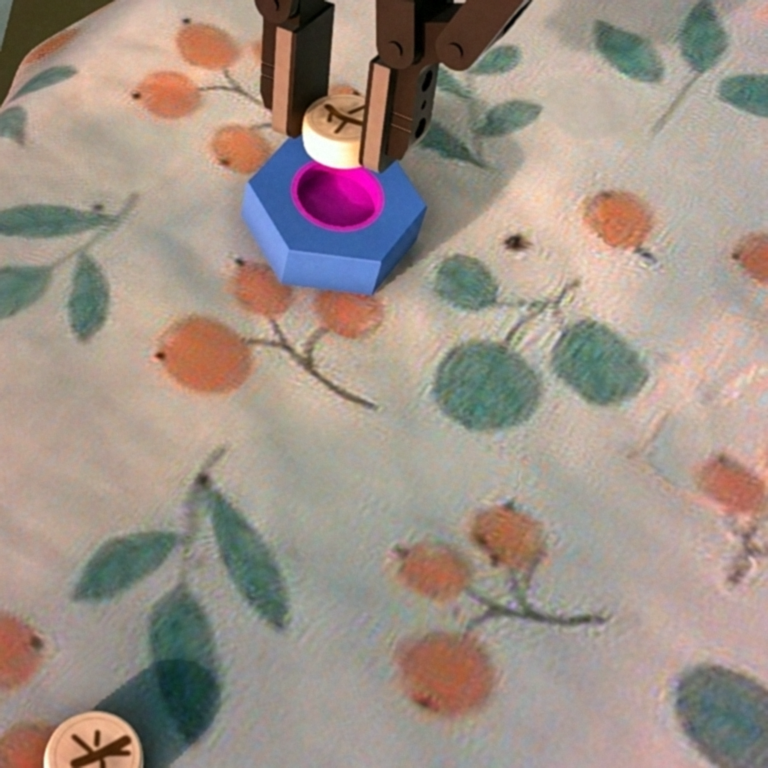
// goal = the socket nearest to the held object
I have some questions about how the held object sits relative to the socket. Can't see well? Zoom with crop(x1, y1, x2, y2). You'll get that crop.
crop(240, 30, 430, 220)
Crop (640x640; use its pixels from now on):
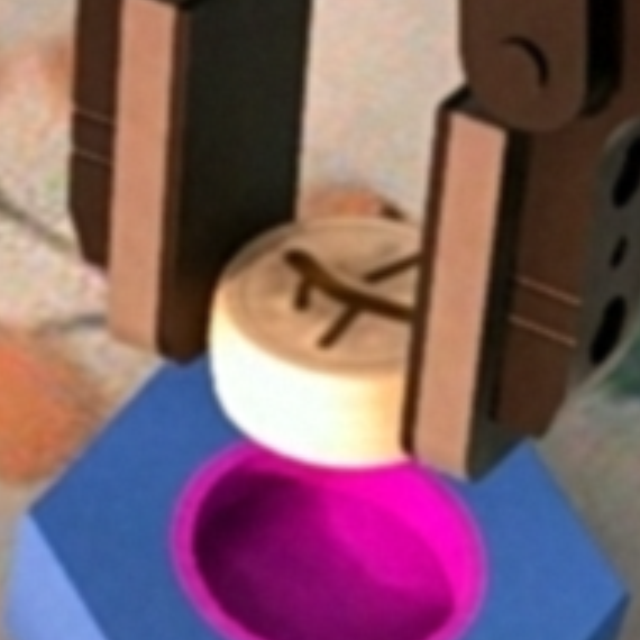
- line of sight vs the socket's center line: 40.5°
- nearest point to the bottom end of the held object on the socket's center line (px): (376, 365)
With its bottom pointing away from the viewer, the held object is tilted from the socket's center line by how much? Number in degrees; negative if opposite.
-8.6
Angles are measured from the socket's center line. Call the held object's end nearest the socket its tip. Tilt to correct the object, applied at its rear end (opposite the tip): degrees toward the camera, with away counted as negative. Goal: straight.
8.6°
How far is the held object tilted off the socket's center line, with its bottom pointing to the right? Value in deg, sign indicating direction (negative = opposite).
+8.9
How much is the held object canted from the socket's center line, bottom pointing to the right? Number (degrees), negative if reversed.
+8.9
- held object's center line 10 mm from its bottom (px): (353, 295)
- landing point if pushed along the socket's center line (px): (304, 571)
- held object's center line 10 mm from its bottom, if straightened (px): (368, 310)
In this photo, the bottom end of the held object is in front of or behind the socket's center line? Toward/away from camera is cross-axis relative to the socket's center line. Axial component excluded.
in front
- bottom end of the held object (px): (350, 384)
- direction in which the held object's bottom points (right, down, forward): [-0.05, 0.68, 0.73]
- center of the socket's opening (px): (329, 552)
